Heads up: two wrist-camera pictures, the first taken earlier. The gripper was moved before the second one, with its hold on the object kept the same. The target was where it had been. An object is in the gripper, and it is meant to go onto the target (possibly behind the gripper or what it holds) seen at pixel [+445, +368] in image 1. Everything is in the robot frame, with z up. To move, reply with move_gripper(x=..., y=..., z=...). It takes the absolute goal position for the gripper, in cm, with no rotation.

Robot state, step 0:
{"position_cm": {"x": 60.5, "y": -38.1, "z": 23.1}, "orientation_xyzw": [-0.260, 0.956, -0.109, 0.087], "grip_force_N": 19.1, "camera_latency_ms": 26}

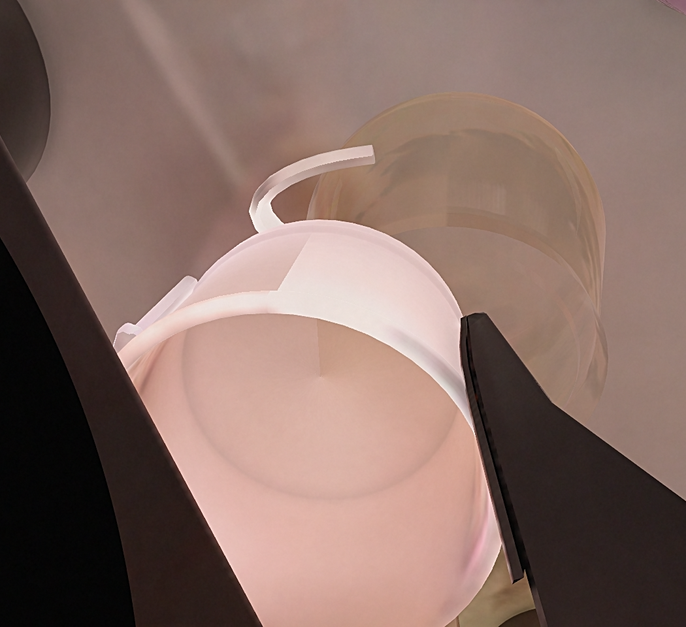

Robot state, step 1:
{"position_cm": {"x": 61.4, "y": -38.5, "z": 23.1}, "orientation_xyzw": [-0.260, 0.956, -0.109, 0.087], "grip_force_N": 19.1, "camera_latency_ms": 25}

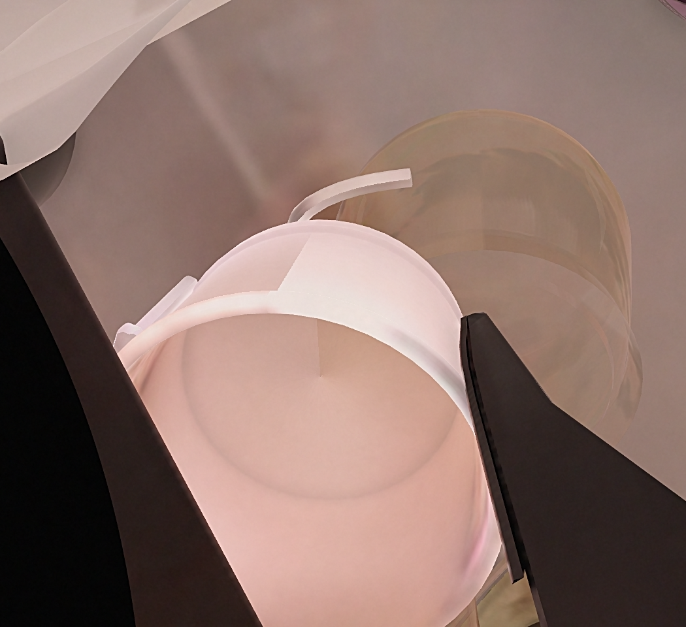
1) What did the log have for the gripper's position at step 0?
{"x": 60.5, "y": -38.1, "z": 23.1}
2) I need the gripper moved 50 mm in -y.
move_gripper(x=61.4, y=-43.5, z=23.1)
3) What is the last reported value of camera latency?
25 ms
